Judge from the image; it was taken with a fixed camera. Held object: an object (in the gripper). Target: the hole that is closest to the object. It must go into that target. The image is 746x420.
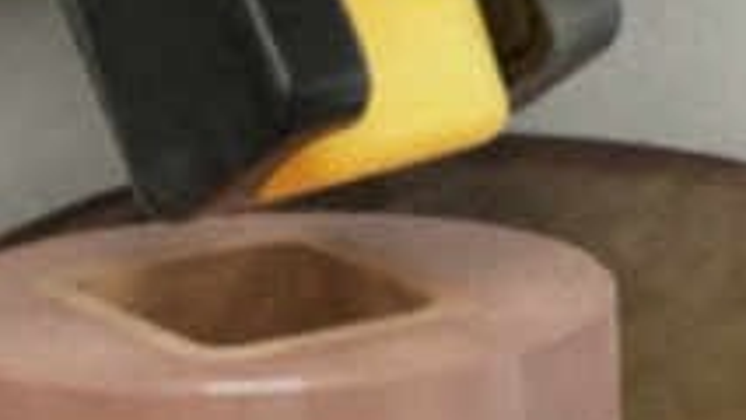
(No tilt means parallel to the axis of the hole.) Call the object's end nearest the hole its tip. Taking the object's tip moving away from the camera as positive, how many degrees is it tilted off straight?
-11°

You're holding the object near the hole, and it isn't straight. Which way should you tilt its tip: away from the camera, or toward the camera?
away

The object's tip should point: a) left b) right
a

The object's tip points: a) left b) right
b

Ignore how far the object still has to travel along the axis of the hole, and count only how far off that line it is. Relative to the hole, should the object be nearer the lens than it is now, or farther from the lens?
Farther

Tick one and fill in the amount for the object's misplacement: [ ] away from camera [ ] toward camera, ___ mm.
Toward camera, 2.8 mm

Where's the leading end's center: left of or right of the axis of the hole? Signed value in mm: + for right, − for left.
7.4

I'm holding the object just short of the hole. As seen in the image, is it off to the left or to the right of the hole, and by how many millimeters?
To the right, 7.4 mm
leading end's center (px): (361, 177)
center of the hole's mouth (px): (254, 292)
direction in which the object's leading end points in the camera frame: [0.26, 0.96, 0.07]
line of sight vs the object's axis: 88°
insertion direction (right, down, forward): [0.05, 0.96, 0.26]
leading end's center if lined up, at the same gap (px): (248, 173)
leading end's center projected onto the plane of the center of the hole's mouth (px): (366, 297)
